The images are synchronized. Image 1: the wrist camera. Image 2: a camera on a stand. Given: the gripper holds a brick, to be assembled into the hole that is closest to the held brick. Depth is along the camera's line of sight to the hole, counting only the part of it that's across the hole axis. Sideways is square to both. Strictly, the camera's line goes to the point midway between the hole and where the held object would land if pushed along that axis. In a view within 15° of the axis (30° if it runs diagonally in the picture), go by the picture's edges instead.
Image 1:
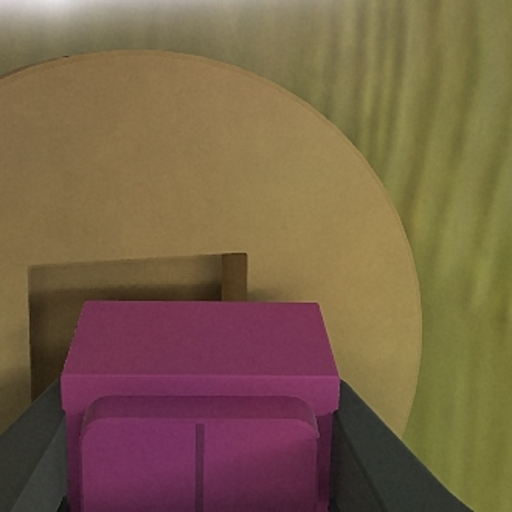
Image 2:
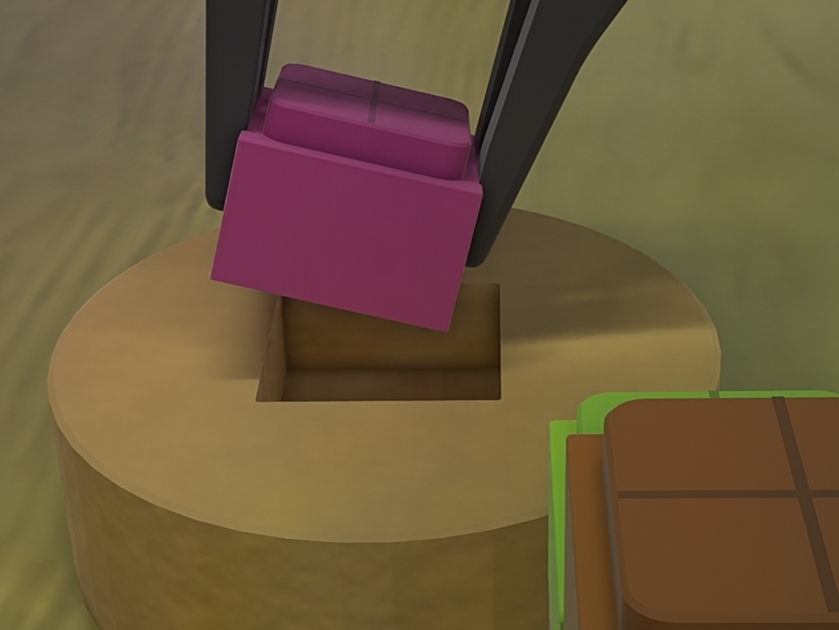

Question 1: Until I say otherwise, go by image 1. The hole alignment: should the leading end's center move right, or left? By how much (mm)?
left, 4 mm

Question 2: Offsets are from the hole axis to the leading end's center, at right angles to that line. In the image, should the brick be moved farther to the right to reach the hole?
No

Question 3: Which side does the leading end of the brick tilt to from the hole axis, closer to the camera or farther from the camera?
closer

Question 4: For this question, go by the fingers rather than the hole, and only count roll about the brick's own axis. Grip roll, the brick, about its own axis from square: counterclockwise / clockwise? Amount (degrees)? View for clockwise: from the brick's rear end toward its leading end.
0 degrees

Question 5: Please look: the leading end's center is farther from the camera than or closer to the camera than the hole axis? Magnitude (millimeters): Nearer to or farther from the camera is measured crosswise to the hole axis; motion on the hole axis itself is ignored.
farther, 6 mm

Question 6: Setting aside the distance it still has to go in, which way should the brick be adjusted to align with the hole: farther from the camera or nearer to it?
Nearer

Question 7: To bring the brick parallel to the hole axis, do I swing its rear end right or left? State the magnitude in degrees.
right, 18 degrees

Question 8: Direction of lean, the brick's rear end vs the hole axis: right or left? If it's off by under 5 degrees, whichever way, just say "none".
left

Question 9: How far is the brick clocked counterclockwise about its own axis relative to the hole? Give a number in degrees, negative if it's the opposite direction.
1
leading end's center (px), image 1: [200, 404]
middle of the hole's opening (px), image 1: [142, 365]
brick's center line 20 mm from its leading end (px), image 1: [199, 498]
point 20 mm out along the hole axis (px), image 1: [171, 418]
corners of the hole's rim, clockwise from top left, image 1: [27, 265], [247, 252], [246, 456], [33, 483]
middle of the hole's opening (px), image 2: [384, 339]
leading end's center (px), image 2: [335, 268]
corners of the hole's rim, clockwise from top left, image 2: [280, 285], [499, 283], [501, 400], [254, 402]
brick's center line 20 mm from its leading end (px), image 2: [367, 131]
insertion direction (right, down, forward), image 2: [0.03, 0.87, 0.49]
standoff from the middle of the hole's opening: 10 mm
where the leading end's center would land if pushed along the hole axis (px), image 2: [339, 329]
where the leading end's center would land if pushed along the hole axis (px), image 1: [185, 380]
